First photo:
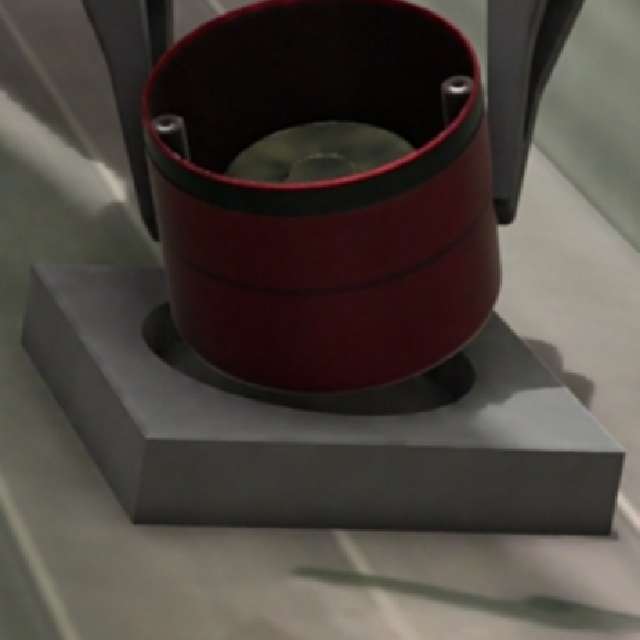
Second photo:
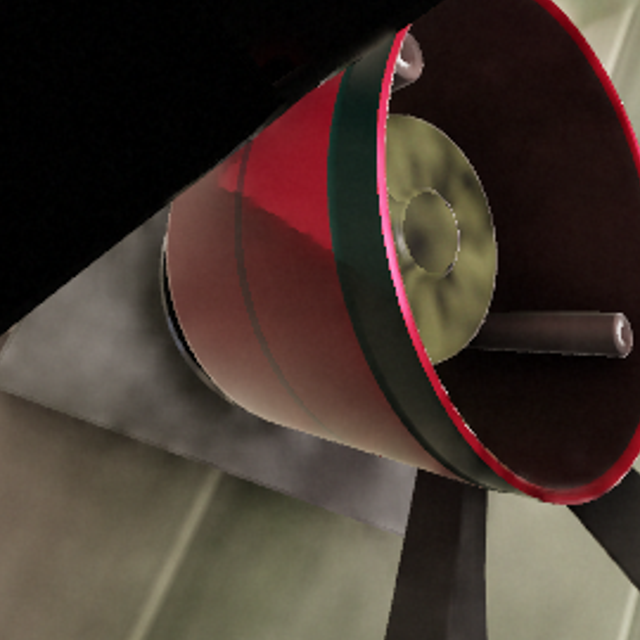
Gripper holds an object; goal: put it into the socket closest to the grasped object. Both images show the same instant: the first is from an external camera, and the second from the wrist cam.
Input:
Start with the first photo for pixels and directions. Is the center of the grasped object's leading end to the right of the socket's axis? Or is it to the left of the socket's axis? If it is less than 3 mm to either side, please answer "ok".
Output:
Right
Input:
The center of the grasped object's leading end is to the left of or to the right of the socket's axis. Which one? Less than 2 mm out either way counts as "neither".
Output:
Right
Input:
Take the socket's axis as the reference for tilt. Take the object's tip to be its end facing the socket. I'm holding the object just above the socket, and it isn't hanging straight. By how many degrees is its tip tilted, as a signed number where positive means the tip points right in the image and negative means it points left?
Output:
13°
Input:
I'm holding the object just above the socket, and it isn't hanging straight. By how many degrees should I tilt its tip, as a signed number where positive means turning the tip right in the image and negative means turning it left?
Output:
-13°
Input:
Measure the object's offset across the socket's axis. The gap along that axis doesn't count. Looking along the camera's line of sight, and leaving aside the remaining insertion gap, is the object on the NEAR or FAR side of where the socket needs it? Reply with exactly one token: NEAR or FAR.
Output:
NEAR
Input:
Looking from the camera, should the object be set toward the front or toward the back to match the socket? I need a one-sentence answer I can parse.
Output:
It should be set toward the back.
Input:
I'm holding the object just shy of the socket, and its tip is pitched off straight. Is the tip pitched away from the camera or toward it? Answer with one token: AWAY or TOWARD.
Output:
AWAY
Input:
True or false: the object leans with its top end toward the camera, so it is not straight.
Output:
True
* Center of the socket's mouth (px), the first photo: [308, 351]
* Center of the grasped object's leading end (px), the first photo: [336, 292]
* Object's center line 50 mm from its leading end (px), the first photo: [309, 88]
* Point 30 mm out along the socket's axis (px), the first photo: [330, 210]
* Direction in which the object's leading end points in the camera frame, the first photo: [0.16, 0.79, 0.59]
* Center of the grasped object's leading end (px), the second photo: [322, 250]
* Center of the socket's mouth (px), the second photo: [314, 267]
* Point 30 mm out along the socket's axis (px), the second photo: [354, 268]
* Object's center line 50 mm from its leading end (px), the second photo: [560, 211]
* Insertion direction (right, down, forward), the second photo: [-0.26, 0.14, 0.95]
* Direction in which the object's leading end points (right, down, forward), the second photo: [-0.62, 0.19, 0.76]
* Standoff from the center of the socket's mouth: 14 mm
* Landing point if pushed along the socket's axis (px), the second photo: [307, 251]
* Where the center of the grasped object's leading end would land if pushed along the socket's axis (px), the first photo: [325, 356]
